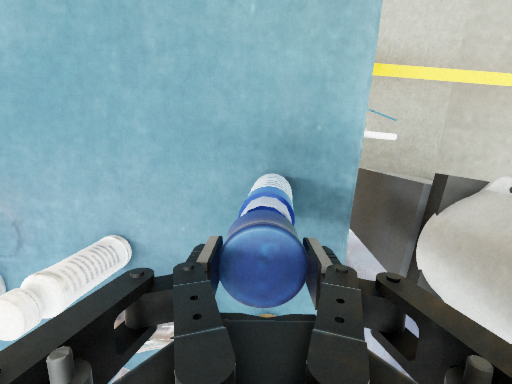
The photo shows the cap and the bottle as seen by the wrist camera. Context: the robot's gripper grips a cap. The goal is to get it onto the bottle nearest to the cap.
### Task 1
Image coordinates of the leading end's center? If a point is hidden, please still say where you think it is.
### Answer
(262,244)
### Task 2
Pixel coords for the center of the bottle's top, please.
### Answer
(263,231)
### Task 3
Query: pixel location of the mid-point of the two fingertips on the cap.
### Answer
(262,255)
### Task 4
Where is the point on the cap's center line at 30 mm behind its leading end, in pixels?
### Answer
(262,267)
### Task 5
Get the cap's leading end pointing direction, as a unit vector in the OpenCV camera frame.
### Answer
[0.01, -0.21, 0.98]
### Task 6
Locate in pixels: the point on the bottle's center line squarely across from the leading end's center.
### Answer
(262,239)
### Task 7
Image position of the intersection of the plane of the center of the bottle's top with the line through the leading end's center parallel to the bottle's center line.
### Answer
(264,235)
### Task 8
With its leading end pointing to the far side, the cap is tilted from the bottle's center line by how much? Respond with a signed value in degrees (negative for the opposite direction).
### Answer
-2
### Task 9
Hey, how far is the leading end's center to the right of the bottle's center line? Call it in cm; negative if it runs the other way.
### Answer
+0.1
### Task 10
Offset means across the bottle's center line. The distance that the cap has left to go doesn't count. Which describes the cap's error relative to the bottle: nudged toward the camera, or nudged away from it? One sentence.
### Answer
It's nudged away from the camera.
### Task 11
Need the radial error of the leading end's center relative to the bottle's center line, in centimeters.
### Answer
0.3 cm
